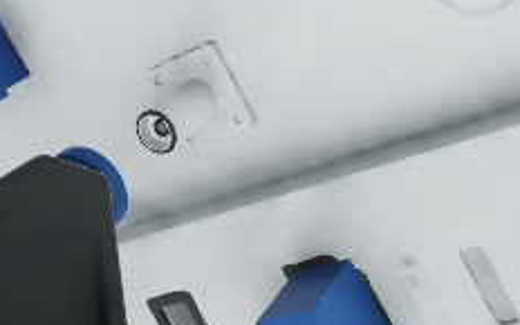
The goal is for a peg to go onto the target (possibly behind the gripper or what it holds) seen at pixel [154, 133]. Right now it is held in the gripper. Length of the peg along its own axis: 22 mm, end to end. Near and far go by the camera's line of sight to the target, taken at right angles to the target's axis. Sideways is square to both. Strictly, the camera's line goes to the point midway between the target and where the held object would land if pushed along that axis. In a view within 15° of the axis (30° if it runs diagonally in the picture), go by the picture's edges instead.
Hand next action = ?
It's lined up and straight, so push it straight on.

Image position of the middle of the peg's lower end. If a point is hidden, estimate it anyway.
(90, 186)

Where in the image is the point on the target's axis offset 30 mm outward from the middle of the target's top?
(51, 214)

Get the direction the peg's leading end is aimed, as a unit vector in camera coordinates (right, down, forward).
[0.52, -0.33, 0.79]

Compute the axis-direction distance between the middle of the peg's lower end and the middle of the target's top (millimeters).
20.2 mm

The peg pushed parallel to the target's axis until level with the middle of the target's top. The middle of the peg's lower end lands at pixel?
(156, 134)
